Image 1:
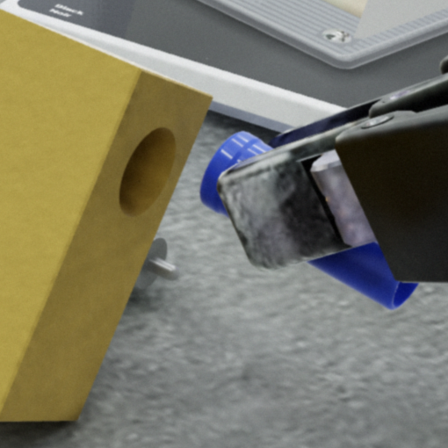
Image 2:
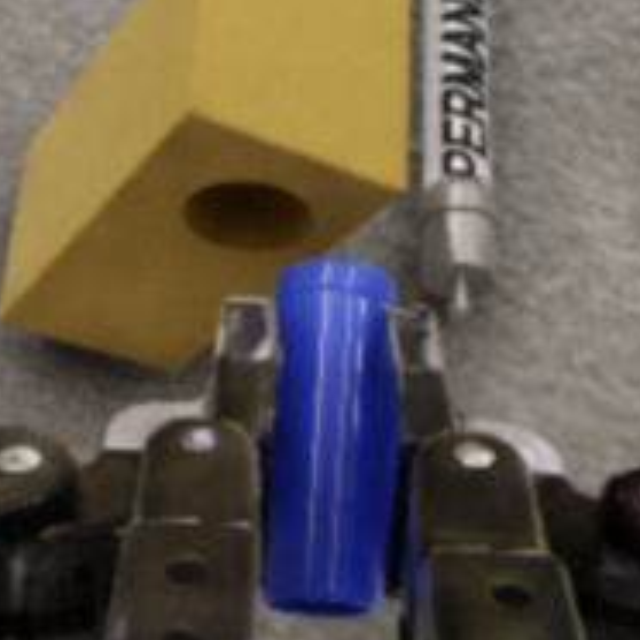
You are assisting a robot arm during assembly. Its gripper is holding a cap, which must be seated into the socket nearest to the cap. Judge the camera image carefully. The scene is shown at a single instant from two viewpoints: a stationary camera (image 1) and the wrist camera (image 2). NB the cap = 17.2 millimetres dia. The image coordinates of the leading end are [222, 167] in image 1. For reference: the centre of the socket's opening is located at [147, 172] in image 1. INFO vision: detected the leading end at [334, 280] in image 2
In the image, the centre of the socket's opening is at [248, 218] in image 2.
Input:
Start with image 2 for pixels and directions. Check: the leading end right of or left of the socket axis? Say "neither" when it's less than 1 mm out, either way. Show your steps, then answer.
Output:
Leading end at [334, 280], socket at [248, 218]
Gap along the axis ≈ 9.6 mm
Pushed straight in, it lands at [337, 222]
Its miss has a component of 89.2 px right
Scale that way ≈ 6.89 px/mm
Offset = 89.2 / 6.89 = 12.9 mm
Answer: right
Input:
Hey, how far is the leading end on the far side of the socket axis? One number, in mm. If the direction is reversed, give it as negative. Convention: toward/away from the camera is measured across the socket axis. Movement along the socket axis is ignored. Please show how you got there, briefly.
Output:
Image 2: leading end at [334, 280], socket at [248, 218]
Image 1: leading end at [222, 167], socket at [147, 172]
Let g be the gap along the axis, d the offset away from image 2's camera, and s the offset to the right in image 2
s ≈ 13.0 mm
In image 2 it looks 7.8 mm out along the axis: 0.86 g + 0.51 d - 0.02 s = 7.8
In image 1 it looks -7.3 mm across the axis (down is positive): 0.84 d - 0.54 s = -7.3
Solving: g = 9.6 mm, d = -0.3 mm
Answer: -0.3
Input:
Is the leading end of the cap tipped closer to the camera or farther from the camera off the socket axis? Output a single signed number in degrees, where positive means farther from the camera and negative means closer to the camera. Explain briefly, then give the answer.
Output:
If it were straight, the cap would be seen about 61° from end-on
It's seen about 68° from end-on
Its tail end leans 68 - 61 = 7° farther from the camera, so its leading end points closer to the camera
Answer: -7
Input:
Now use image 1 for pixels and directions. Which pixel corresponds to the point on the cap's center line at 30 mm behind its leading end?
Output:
[346, 238]
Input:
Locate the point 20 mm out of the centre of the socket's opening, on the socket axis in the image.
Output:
[230, 210]
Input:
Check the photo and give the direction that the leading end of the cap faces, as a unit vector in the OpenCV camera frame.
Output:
[-0.77, -0.49, 0.40]
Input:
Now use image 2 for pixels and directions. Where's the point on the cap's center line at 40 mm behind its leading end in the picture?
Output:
[321, 566]
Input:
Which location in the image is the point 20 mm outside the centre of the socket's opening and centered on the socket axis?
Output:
[238, 342]
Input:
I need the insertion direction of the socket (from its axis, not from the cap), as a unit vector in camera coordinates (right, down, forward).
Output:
[0.06, -0.87, 0.49]
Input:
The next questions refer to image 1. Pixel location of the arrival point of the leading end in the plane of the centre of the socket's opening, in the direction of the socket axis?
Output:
[183, 149]
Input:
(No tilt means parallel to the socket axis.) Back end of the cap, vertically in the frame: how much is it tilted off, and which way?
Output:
5°, down
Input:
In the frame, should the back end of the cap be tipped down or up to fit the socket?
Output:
up
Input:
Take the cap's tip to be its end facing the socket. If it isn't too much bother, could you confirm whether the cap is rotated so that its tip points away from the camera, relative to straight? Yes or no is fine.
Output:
No
